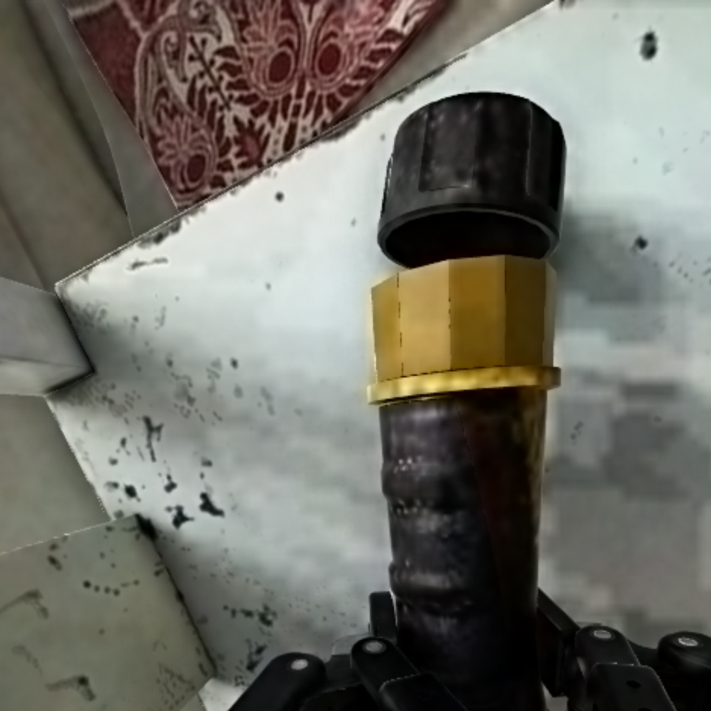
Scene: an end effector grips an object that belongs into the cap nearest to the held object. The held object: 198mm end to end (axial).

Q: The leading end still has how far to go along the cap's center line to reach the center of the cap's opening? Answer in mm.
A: 17.3 mm
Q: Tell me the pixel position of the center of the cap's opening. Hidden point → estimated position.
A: [465, 248]
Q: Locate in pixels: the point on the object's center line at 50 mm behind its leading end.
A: [462, 486]
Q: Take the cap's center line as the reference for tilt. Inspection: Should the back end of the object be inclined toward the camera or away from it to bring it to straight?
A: The back end should be inclined 2.5° toward the camera.
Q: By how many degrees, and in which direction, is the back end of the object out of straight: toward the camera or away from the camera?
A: 2.5°, away from the camera
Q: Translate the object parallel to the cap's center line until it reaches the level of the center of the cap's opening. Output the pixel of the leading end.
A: [466, 207]
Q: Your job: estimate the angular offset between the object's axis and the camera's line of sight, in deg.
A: 77.0°
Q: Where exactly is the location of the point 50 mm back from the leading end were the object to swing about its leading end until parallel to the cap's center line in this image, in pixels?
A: [439, 487]
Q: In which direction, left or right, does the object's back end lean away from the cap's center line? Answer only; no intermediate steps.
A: Right
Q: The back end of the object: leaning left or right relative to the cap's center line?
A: Right
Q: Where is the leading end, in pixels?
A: [459, 287]
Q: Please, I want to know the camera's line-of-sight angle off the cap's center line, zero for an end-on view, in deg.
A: 71.2°
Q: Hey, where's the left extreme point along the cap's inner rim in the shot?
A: [385, 247]
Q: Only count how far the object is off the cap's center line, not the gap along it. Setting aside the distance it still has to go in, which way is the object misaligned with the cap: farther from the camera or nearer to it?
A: Nearer
